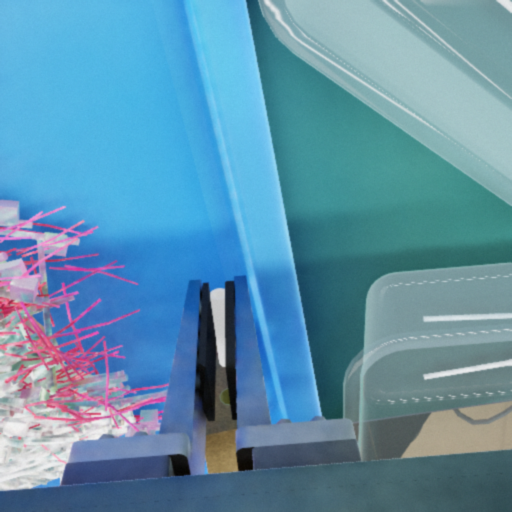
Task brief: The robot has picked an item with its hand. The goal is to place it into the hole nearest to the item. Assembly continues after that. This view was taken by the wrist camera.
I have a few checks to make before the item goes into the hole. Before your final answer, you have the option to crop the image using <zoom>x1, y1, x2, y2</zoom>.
<zoom>150, 280, 300, 430</zoom>
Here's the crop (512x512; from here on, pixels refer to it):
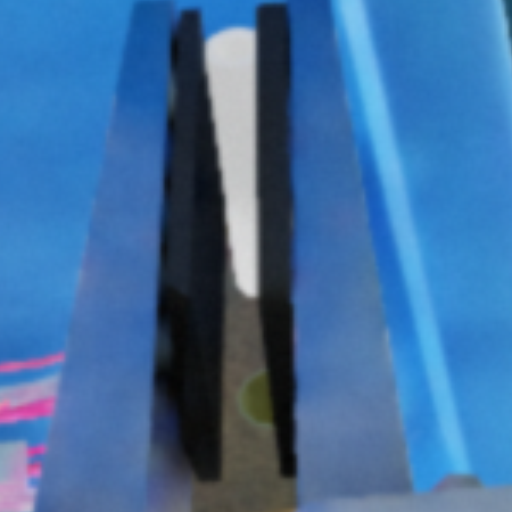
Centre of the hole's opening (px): (277, 396)
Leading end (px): (265, 276)
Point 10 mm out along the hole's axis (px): (270, 331)
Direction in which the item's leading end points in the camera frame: [0.07, 0.82, 0.56]
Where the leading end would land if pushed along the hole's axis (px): (276, 375)

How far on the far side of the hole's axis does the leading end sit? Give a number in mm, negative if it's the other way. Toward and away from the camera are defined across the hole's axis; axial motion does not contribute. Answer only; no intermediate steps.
3

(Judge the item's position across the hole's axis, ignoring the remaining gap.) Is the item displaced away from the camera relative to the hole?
Yes
